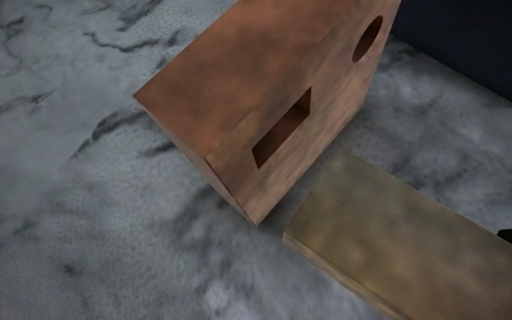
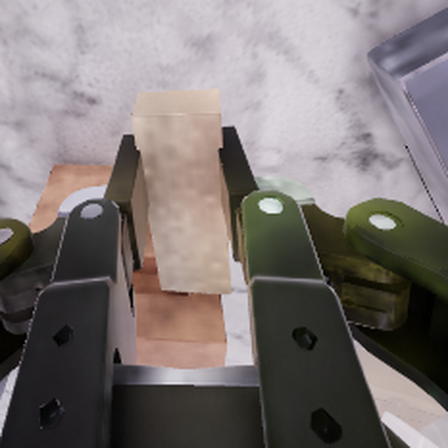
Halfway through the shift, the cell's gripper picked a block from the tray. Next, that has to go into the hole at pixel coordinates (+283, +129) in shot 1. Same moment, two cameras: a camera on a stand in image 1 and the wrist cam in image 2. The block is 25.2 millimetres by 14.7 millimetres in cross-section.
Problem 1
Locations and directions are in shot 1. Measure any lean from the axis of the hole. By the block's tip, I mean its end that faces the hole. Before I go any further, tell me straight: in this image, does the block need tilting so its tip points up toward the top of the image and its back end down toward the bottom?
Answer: Yes
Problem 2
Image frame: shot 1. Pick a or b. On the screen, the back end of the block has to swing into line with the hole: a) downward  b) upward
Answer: a
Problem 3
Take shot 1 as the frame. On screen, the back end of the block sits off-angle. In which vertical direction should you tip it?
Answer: Down
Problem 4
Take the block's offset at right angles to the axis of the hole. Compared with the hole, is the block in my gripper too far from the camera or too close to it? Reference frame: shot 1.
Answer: It's too close to the camera.
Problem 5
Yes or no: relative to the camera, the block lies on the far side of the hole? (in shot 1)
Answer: No
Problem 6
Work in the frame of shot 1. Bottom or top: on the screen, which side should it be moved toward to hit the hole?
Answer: top
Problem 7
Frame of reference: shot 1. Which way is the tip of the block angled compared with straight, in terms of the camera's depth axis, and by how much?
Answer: Toward the camera, 4°
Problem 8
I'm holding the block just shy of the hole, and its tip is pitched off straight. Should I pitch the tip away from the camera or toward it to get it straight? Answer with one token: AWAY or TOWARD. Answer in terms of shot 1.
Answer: AWAY
